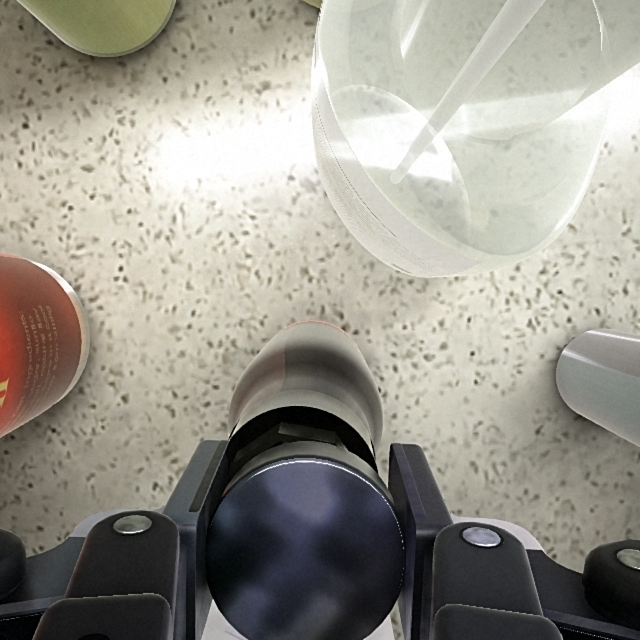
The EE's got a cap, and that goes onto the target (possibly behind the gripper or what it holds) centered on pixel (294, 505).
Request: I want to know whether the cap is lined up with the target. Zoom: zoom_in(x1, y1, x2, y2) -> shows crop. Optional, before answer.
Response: zoom_in(150, 320, 450, 620)
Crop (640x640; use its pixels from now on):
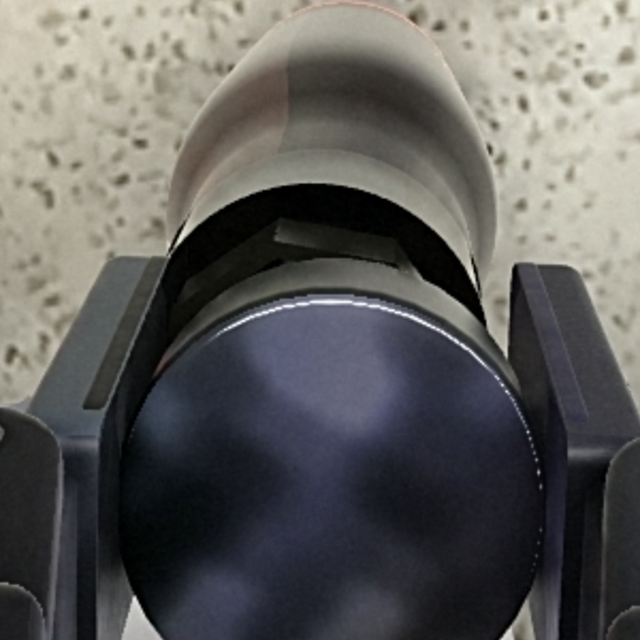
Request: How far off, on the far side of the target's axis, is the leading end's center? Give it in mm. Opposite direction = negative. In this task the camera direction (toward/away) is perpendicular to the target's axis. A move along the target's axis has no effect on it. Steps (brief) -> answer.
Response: Leading end at [335, 450], target at [308, 396]
Gap along the axis ≈ 2.9 mm
Pushed straight on, it lands at [336, 436]
Its miss has a component of 37.6 px farther from the camera
Scale that way ≈ 11.48 px/mm
Offset = 37.6 / 11.48 = 3.3 mm
So: 3.3
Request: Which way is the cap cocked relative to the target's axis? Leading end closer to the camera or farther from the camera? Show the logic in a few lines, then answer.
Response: Leading end at [335, 450]
10 mm back along its center line: [331, 496]
If it were straight, that would be at [331, 503]
The difference has a component of 6.6 px closer to the camera
At about 12.85 px/mm, that's 6.6 / 12.85 = 0.5 mm
Its back end leans asin(0.5 / 10) = 3° that way, so its leading end points farther from the camera
So: Farther
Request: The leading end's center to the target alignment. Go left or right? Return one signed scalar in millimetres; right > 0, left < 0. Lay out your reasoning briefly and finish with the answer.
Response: Leading end at [335, 450], target at [308, 396]
Gap along the axis ≈ 2.9 mm
Pushed straight on, it lands at [336, 436]
Its miss has a component of 31.4 px right
Scale that way ≈ 11.77 px/mm
Offset = 31.4 / 11.77 = 2.7 mm
So: -2.7
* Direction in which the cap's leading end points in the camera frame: [0.01, -0.02, 1.00]
